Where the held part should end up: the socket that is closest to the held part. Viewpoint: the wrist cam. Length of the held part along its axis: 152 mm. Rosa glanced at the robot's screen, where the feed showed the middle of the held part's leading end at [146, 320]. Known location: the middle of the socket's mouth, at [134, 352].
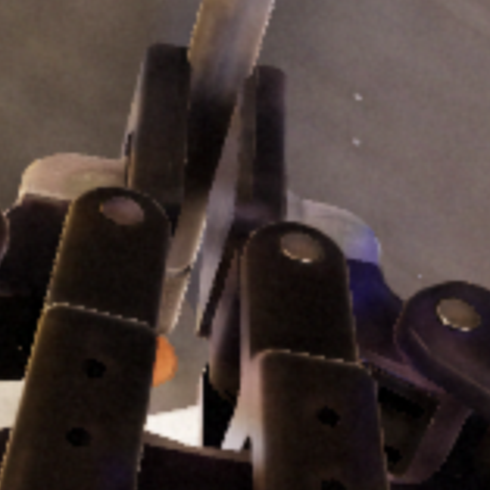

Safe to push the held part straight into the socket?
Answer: Not yet. Tilt the held part's rear end 6.1° right and 2.8° toward the camera, pivoting on its leading end. Move the held part 4.8 mm toward the camera. Then guide it straight in.
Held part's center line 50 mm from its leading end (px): [219, 64]
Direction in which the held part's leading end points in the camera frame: [-0.20, 0.74, 0.64]
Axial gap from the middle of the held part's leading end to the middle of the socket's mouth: 2.7 mm
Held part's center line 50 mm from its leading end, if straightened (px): [251, 87]
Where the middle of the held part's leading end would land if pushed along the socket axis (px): [141, 330]
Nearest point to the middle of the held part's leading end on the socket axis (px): [138, 341]
